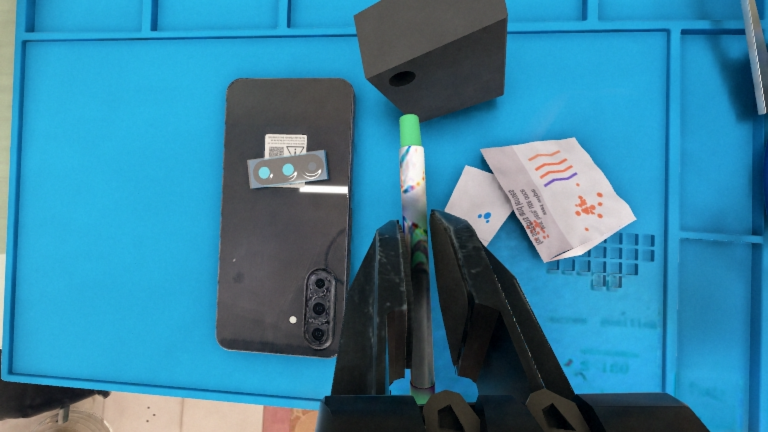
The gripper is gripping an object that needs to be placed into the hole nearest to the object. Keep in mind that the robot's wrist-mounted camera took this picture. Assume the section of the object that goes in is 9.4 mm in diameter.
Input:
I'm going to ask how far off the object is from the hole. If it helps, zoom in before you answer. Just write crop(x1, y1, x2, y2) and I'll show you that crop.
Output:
crop(290, 0, 470, 180)
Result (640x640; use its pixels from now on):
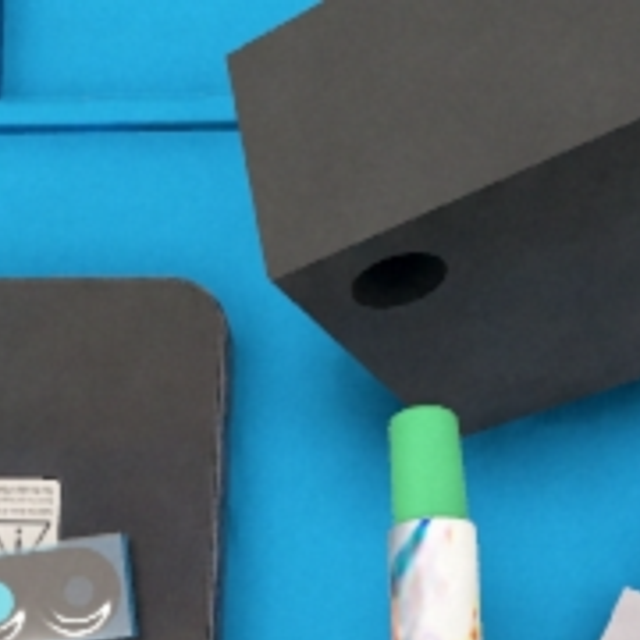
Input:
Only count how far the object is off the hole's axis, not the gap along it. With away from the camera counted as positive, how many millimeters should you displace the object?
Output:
2 mm
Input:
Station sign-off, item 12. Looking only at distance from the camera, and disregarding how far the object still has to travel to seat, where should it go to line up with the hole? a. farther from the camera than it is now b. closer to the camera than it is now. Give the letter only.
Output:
a
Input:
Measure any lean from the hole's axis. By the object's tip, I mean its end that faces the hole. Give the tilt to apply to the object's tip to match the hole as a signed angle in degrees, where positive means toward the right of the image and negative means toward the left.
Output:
-8°
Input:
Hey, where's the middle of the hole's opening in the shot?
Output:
(398, 281)
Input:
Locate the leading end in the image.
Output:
(423, 416)
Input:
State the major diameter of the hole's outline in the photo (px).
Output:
99
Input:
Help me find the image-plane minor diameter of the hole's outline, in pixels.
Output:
50
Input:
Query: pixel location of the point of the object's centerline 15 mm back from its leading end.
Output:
(429, 557)
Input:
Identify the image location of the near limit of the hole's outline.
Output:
(393, 255)
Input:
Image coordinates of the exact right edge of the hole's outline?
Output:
(447, 268)
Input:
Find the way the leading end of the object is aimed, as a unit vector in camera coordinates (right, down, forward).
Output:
[-0.04, -1.00, 0.01]
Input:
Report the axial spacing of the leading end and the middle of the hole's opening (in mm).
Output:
16
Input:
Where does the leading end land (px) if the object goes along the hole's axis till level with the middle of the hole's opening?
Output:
(395, 273)
